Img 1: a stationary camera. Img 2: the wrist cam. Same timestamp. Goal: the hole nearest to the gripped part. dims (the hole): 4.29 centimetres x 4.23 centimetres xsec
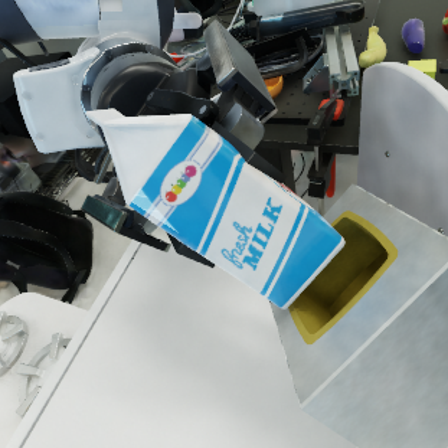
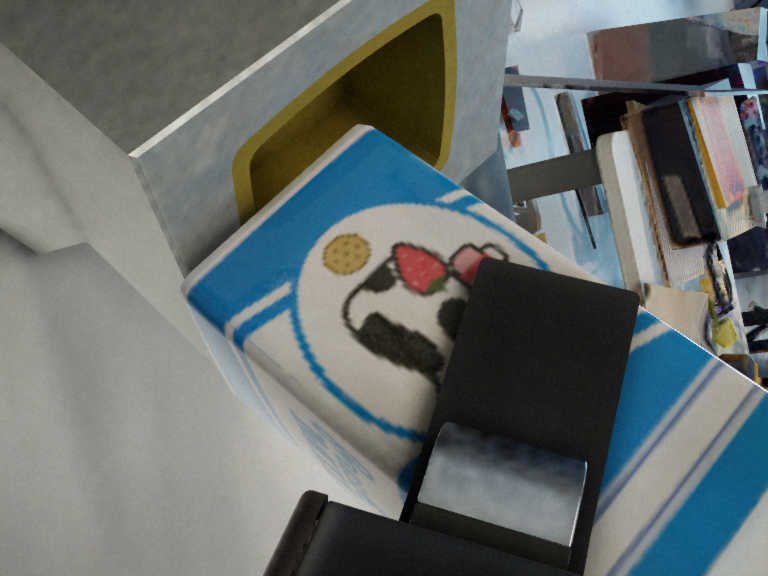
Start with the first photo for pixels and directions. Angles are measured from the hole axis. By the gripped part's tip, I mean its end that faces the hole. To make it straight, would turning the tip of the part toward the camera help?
Yes
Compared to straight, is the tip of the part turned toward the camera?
No
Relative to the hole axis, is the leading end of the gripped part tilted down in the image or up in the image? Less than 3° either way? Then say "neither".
neither
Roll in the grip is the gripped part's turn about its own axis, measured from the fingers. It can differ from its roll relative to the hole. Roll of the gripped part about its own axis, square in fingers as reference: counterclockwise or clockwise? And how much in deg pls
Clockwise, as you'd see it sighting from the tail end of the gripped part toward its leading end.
Clockwise, 1°
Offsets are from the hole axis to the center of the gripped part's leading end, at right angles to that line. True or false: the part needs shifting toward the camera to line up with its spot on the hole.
True
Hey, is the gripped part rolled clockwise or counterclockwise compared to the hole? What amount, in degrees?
Counterclockwise, 2°
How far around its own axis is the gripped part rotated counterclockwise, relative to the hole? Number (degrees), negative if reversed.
+2
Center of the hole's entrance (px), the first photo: [329, 269]
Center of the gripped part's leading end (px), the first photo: [301, 257]
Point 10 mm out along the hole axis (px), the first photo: [310, 255]
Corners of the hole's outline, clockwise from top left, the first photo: [345, 212], [396, 253], [309, 342], [283, 280]
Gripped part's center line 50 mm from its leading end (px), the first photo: [213, 193]
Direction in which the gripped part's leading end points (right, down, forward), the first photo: [0.79, 0.58, 0.19]
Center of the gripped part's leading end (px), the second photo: [289, 260]
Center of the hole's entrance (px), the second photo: [358, 161]
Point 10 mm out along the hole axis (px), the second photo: [401, 194]
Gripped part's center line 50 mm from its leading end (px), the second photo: [532, 450]
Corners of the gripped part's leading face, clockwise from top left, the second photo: [169, 283], [359, 112], [376, 244], [227, 389]
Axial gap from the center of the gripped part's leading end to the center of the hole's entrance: 2.4 mm
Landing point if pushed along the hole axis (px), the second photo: [279, 252]
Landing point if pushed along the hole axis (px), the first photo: [305, 260]
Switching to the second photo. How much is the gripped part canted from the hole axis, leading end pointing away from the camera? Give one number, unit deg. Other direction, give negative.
-1
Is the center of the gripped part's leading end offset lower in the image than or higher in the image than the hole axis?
Lower
